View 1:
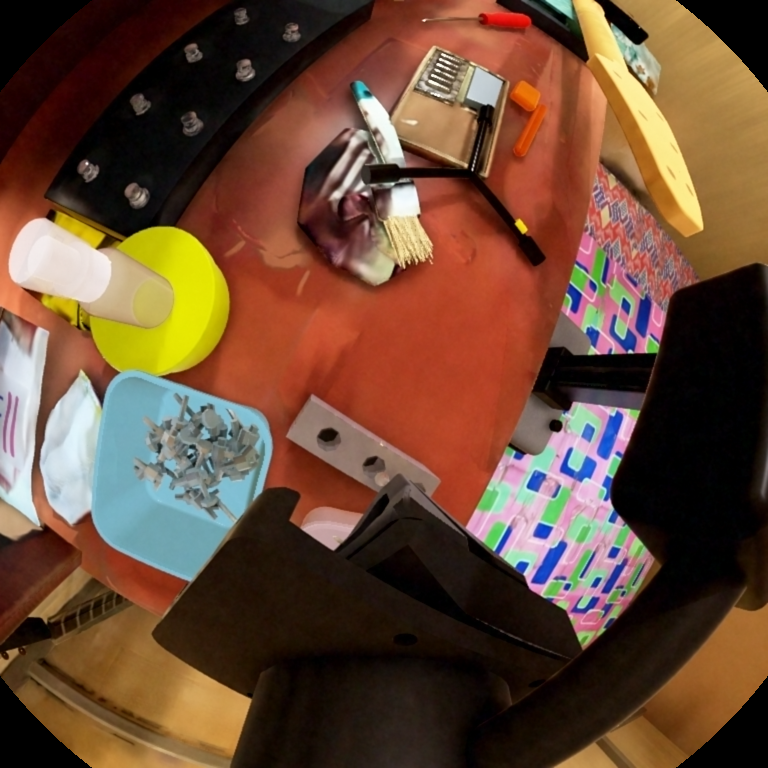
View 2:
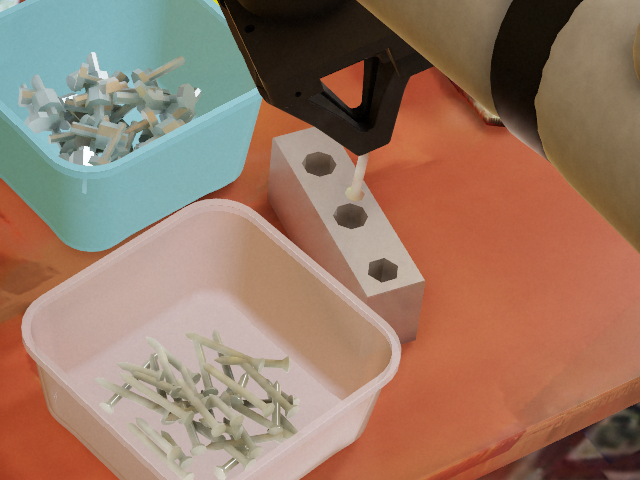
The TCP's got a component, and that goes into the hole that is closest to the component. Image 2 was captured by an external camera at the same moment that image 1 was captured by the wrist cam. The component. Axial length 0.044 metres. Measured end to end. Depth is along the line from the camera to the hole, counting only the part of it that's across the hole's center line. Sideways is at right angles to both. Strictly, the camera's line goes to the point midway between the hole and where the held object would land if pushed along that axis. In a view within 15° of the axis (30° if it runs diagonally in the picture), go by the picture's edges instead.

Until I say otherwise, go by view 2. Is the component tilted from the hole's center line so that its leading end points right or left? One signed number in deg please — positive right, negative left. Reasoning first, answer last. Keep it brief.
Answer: Leading end at (354, 196)
20 mm back along its center line: (363, 158)
If it were straight, that would be at (358, 161)
The difference has a component of 4.1 px right
At about 2.53 px/mm, that's 4.1 / 2.53 = 1.6 mm
Its rear end leans asin(1.6 / 20) = 5° that way, so its leading end points left
Final answer: -5
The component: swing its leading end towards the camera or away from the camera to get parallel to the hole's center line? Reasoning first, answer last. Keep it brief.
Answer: If it were straight, the component would be seen about 43° from end-on
It's seen about 50° from end-on
Its rear end leans 50 - 43 = 7° away from the camera, so its leading end points towards the camera
Final answer: Away
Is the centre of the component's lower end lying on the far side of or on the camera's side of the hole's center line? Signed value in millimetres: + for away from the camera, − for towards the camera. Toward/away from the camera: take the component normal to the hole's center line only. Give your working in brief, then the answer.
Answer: View 2: leading end at (354, 196), hole at (350, 216)
View 1: leading end at (381, 478), hole at (373, 467)
Let g be the gap along the axis, d the offset away from view 2's camera, and s the offset to the right in view 2
s ≈ 0.4 mm
In view 2 it looks 8.1 mm out along the axis: 0.68 g + 0.73 d = 8.1
In view 1 it looks 7.3 mm out along the axis: 0.34 g - 0.94 d + 0.05 s = 7.3
Solving: g = 14.6 mm, d = -2.5 mm
Final answer: -2.5
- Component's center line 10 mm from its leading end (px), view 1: (385, 482)
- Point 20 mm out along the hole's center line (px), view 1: (380, 478)
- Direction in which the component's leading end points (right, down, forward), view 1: [-0.22, 0.08, 0.97]
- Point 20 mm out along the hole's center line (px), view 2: (354, 182)
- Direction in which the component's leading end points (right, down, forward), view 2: [-0.17, 0.73, 0.66]
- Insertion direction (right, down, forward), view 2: [-0.08, 0.67, 0.74]
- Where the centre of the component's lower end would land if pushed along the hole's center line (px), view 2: (350, 220)
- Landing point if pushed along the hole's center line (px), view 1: (376, 470)
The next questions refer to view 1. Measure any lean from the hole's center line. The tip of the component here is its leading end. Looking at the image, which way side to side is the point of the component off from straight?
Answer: Left
